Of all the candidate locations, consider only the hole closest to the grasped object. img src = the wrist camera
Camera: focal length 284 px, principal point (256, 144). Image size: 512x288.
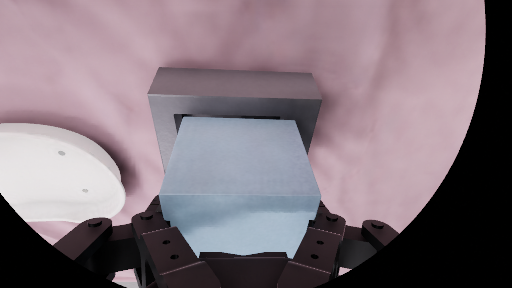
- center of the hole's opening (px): (230, 156)
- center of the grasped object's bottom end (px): (238, 162)
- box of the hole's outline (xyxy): [173, 113, 287, 188]
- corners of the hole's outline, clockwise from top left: (173, 113), (287, 116), (274, 188), (184, 188)
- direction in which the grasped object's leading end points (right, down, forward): [-0.06, -0.56, 0.83]
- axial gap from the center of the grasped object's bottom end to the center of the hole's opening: 6.3 mm
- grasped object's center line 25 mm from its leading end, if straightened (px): (238, 191)
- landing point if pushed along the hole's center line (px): (238, 156)
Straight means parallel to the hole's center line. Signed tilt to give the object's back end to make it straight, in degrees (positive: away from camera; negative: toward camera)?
+8°
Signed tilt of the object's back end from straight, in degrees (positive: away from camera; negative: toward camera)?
-8°
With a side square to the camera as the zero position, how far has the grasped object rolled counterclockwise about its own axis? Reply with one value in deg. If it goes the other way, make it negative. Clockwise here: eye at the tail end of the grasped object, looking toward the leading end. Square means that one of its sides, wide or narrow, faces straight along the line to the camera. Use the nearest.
-3
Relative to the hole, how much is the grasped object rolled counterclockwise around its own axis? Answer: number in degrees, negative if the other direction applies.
-1
